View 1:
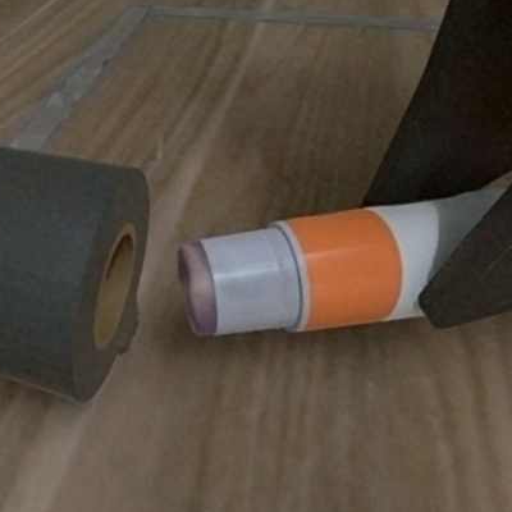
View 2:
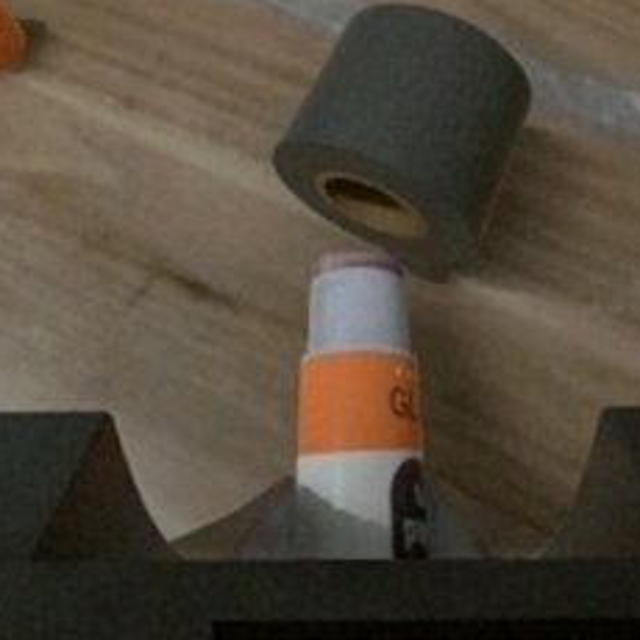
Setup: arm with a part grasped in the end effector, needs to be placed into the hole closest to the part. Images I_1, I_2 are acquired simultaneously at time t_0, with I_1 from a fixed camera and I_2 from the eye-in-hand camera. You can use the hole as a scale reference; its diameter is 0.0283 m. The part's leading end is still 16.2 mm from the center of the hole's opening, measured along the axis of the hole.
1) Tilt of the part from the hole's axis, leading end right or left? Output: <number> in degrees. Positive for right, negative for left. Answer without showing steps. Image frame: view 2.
-24
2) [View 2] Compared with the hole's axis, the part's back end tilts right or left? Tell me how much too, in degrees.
Right, 24°
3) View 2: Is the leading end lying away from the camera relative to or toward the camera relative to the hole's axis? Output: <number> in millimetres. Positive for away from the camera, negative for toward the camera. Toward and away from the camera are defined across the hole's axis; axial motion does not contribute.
-1.2
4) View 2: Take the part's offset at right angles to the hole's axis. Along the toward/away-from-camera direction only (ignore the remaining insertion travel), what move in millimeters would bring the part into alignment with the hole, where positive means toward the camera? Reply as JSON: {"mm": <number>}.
{"mm": -1.2}
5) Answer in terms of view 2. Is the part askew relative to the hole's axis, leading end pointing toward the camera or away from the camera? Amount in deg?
Away, 10°
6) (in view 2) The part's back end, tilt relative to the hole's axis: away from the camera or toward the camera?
Toward
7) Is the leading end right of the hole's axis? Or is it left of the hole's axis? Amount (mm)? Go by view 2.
Right, 3.4 mm
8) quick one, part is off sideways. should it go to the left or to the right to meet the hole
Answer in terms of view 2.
to the left
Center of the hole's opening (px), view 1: x=116, y=286
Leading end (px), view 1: x=182, y=290
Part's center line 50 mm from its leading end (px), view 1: x=391, y=261
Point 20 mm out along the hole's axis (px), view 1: x=194, y=305
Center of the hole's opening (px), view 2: x=369, y=206
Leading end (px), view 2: x=357, y=263
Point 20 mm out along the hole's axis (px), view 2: x=338, y=272
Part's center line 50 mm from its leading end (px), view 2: x=359, y=487
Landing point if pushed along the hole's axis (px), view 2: x=381, y=210
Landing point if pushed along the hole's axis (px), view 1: x=120, y=275
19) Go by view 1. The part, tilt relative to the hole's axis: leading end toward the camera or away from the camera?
Toward
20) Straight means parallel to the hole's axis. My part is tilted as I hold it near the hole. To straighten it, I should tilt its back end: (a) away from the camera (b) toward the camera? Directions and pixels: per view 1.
b
